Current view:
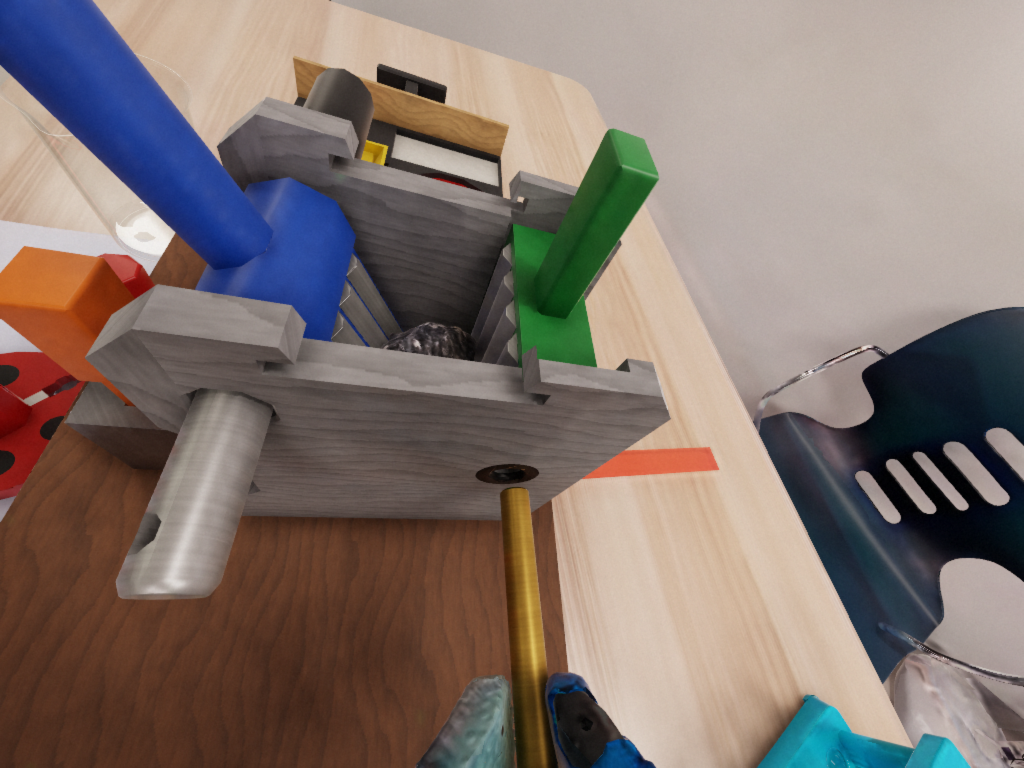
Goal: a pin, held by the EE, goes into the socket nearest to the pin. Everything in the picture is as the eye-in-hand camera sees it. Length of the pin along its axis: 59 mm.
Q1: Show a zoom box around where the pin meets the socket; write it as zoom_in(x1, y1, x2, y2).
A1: zoom_in(420, 450, 610, 640)
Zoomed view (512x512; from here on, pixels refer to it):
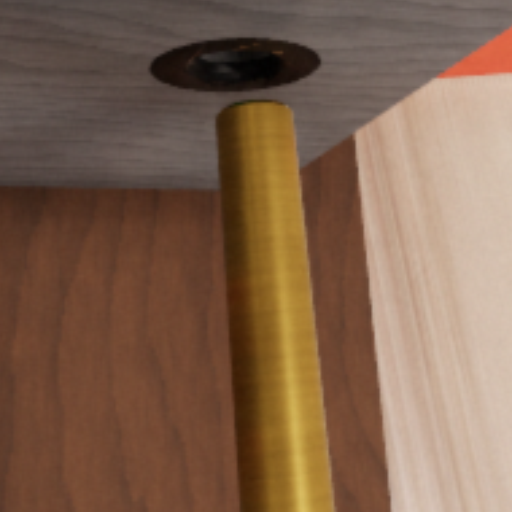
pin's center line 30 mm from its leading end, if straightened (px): [263, 449]
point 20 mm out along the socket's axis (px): [240, 270]
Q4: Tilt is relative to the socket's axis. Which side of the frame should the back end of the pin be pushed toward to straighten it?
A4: Left
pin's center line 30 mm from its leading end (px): [282, 448]
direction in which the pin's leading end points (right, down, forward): [-0.08, -0.82, 0.56]
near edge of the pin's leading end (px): [253, 97]
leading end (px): [253, 110]
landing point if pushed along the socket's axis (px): [252, 65]
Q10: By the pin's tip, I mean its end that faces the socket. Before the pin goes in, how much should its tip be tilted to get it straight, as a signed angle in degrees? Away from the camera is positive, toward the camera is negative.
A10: -3°
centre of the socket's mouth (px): [235, 65]
